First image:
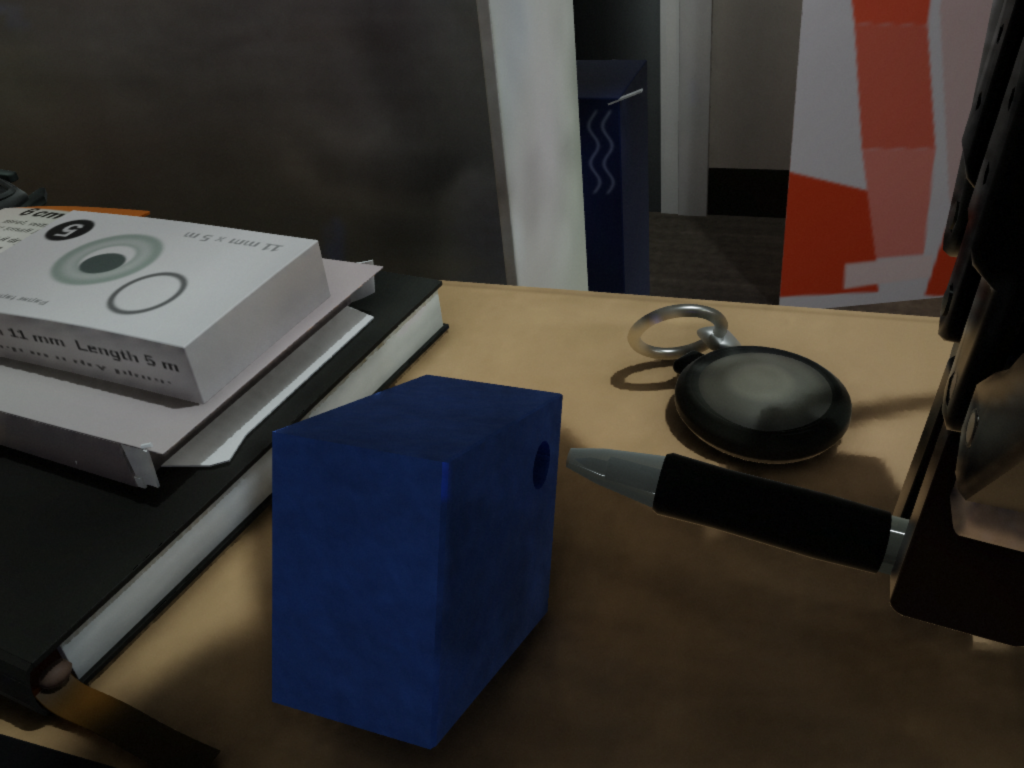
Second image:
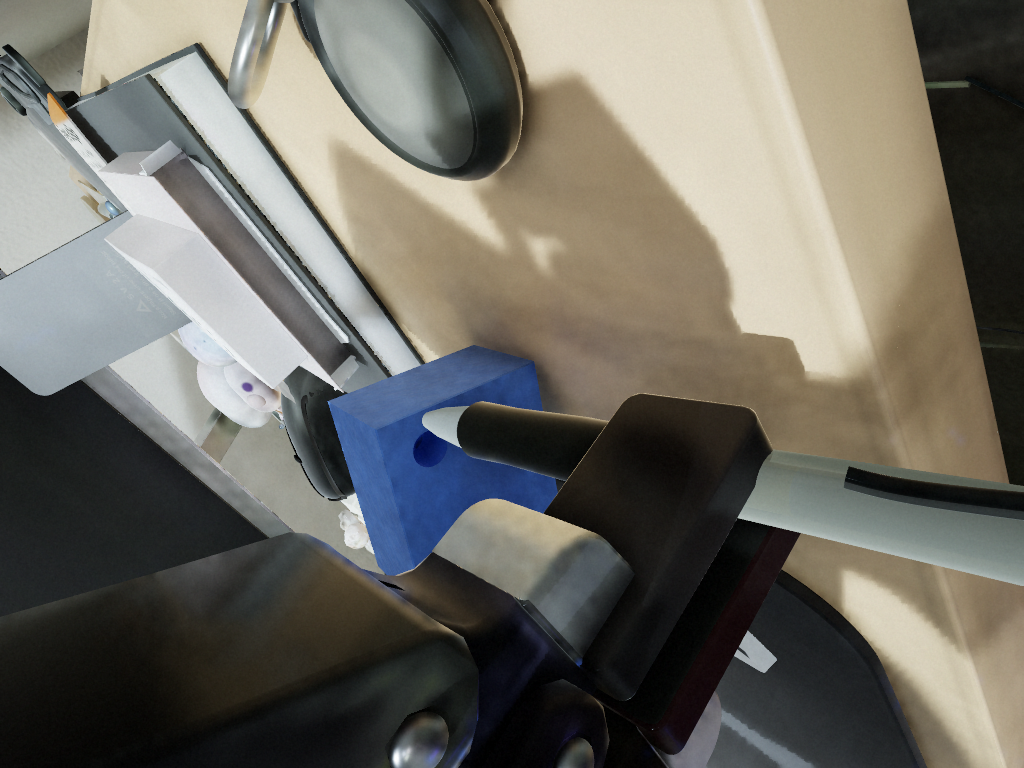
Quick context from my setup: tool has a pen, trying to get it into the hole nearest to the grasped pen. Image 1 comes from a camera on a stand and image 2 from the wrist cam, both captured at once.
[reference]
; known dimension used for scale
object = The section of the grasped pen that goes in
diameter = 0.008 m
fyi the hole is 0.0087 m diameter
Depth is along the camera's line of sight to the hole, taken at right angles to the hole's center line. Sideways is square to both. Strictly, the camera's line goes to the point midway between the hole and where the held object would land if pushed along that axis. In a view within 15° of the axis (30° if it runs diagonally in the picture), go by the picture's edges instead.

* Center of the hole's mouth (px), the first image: [541, 465]
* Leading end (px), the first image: [568, 457]
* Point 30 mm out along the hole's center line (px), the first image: [712, 494]
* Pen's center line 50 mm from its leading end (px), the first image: [849, 533]
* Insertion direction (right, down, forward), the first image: [-0.93, -0.13, 0.35]
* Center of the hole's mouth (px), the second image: [430, 448]
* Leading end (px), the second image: [428, 420]
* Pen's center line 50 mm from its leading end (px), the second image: [604, 453]
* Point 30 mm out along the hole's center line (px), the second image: [507, 491]
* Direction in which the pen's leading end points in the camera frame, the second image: [-0.66, -0.07, 0.75]
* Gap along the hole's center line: 3 mm
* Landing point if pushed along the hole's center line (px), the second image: [423, 417]
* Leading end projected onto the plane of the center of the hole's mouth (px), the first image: [555, 455]
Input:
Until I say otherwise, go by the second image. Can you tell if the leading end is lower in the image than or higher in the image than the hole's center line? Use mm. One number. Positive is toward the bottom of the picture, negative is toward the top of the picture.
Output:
-5
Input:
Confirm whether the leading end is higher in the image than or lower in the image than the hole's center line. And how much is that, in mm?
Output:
Higher, 5 mm
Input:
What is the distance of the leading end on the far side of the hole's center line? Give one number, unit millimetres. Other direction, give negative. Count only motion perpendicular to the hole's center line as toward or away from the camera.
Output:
-6
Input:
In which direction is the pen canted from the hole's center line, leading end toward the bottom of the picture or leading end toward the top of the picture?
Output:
Down
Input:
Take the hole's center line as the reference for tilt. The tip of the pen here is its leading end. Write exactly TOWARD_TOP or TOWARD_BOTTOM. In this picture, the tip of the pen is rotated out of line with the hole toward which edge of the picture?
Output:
TOWARD_BOTTOM
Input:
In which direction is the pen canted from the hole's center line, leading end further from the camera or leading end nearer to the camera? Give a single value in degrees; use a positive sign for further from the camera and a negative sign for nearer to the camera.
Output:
-1
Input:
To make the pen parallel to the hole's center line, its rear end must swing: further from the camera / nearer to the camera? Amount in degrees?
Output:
Nearer, 1°
